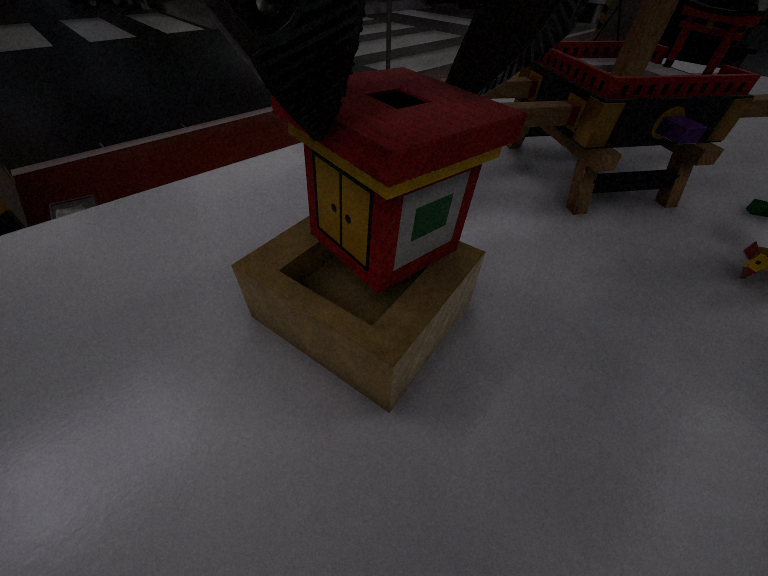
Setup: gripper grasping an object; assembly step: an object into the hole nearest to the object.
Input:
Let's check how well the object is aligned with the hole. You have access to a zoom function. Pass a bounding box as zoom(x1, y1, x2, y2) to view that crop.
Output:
zoom(100, 60, 490, 450)
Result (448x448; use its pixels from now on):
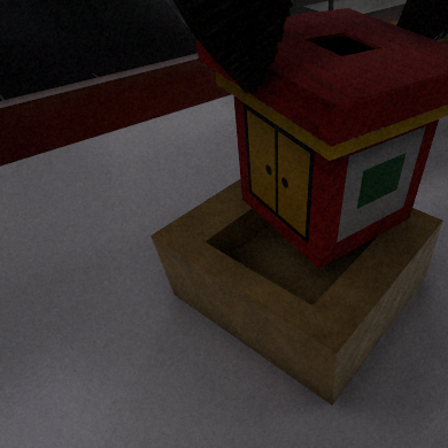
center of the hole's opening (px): (299, 233)
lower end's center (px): (326, 209)
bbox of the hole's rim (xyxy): [204, 181, 388, 305]
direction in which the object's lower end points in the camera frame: [-0.08, 0.70, 0.71]
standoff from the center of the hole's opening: 2.3 mm
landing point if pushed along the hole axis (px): (325, 213)
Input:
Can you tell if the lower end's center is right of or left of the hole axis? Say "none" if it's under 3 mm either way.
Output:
right
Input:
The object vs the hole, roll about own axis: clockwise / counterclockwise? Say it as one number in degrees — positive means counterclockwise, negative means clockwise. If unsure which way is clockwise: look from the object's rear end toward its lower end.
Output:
-14
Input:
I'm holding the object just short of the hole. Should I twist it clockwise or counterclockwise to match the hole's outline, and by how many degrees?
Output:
Counterclockwise, 14 degrees.
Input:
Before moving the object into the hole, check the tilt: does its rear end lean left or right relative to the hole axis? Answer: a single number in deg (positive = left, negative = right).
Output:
-3
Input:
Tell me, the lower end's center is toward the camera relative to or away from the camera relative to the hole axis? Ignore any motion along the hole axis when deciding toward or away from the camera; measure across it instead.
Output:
away
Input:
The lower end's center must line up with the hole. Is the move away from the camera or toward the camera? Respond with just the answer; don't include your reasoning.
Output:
toward
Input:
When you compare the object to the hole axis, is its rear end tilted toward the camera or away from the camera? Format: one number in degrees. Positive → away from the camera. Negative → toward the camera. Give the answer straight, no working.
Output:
+1
